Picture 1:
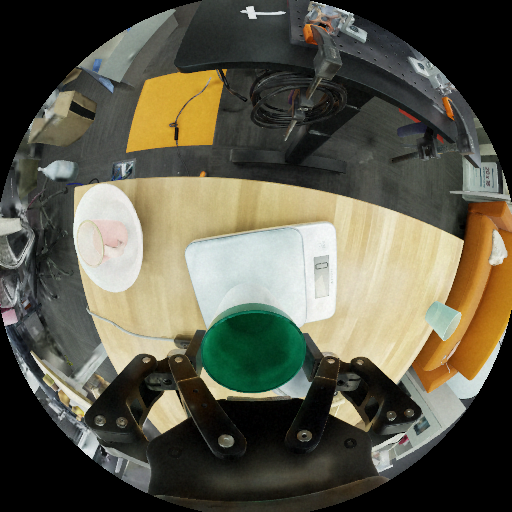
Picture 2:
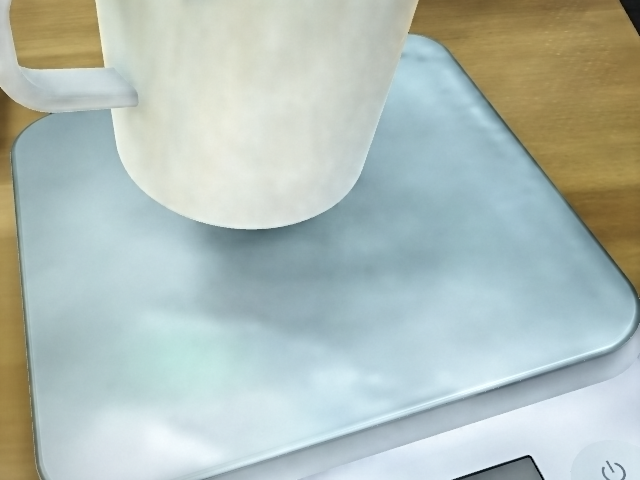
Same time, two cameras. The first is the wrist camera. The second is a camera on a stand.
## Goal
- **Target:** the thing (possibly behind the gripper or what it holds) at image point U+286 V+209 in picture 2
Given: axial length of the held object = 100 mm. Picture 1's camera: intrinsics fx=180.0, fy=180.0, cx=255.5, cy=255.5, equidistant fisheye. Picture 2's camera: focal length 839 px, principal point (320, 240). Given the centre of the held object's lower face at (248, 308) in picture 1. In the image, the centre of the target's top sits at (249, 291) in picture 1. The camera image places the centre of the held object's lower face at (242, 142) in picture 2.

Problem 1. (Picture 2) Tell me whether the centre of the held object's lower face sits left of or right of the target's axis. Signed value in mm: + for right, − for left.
-9.1
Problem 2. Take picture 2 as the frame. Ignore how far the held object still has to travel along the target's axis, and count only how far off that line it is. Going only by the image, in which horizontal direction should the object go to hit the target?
Rightward
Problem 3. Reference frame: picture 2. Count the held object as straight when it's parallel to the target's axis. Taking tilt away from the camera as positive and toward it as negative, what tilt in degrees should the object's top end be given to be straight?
+3.9°
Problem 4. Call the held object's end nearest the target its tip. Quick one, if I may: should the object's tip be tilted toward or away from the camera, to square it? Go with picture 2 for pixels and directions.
Toward
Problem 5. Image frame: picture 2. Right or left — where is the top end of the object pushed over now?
It is pushed over to the right.
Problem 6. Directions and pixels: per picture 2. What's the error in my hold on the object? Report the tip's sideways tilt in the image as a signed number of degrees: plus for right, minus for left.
-11.3°
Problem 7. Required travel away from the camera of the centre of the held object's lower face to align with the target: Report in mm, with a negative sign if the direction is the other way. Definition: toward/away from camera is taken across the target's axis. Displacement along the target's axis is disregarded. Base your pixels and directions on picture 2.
0.3
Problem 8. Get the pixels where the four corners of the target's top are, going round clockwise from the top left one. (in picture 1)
(181, 244), (301, 225), (307, 327), (209, 338)
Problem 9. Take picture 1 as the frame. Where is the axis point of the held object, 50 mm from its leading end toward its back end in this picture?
(250, 327)
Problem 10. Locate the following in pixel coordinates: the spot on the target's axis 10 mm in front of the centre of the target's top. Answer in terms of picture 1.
(248, 295)
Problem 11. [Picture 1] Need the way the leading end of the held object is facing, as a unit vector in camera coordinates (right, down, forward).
[-0.07, -0.08, 0.99]
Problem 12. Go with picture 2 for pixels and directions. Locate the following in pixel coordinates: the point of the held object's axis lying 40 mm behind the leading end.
(254, 9)
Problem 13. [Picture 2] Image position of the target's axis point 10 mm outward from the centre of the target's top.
(282, 182)
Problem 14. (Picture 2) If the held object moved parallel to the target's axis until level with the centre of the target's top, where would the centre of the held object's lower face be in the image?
(254, 214)
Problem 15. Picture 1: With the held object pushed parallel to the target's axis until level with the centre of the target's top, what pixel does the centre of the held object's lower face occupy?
(249, 297)
